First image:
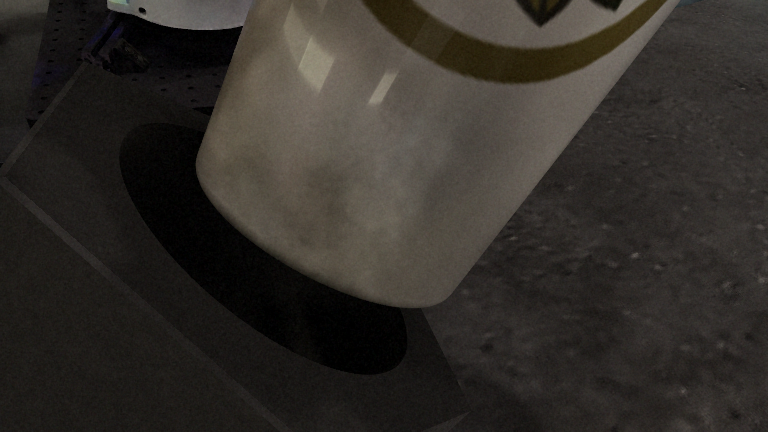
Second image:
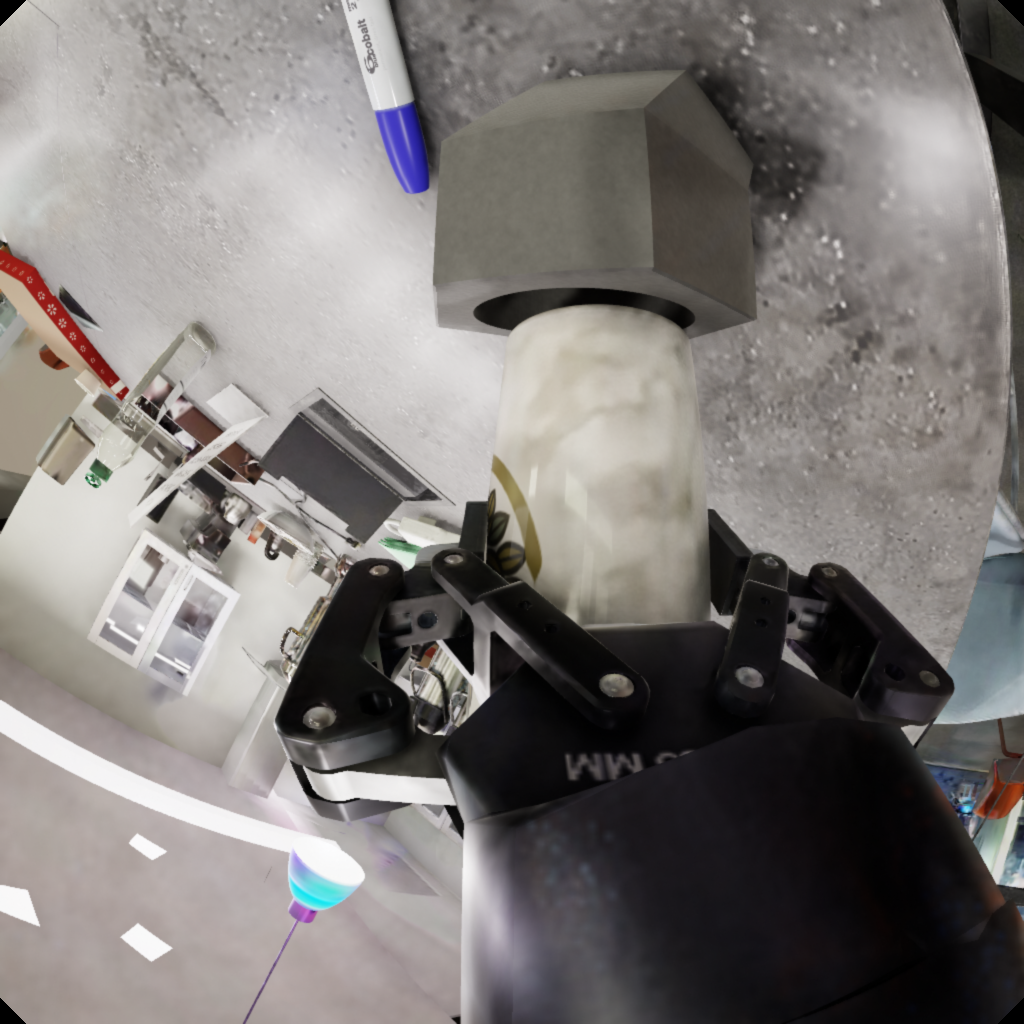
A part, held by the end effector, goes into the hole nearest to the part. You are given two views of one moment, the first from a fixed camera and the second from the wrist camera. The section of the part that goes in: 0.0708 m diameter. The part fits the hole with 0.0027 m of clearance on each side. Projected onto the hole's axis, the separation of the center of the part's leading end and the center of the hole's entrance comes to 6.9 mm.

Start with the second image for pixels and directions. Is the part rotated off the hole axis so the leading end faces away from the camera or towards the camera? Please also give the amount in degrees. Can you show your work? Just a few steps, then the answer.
If it were straight, the part would be seen about 80° from end-on
It's seen about 68° from end-on
Its rear end leans 80 - 68 = 12° towards the camera, so its leading end points away from the camera
Answer: 12° away

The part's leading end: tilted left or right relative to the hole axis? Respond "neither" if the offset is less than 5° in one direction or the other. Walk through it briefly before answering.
Leading end at (598, 340)
50 mm back along its center line: (598, 478)
If it were straight, that would be at (594, 478)
The difference has a component of 3.0 px right
At about 2.84 px/mm, that's 3.0 / 2.84 = 1.1 mm
Its rear end leans asin(1.1 / 50) = 1° that way, so its leading end points left
Answer: neither

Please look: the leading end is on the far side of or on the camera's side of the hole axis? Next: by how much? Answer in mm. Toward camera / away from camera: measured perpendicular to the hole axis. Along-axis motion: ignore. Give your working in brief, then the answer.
The second image: leading end at (598, 340), hole at (584, 317)
The first image: leading end at (327, 225), hole at (282, 237)
Let g be the gap along the axis, d the offset away from the second image's camera, and s the offset to the right in the second image
s ≈ 5.0 mm
In the second image it looks 8.3 mm out along the axis: 0.98 g + 0.22 d = 8.3
In the first image it looks 6.2 mm across the axis (right is positive): 0.98 d - 0.21 s = 6.2
Solving: g = 6.8 mm, d = 7.4 mm
Answer: 7.4 mm to the far side
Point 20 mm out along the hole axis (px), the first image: (339, 172)
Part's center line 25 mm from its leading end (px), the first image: (378, 133)
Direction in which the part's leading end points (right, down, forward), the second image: [0.03, -1.00, 0.03]
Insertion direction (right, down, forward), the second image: [0.02, -0.98, -0.18]
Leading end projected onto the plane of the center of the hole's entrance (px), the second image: (598, 322)
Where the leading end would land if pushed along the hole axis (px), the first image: (308, 246)

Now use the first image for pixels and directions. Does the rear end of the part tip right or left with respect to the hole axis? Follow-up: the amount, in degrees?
12° left
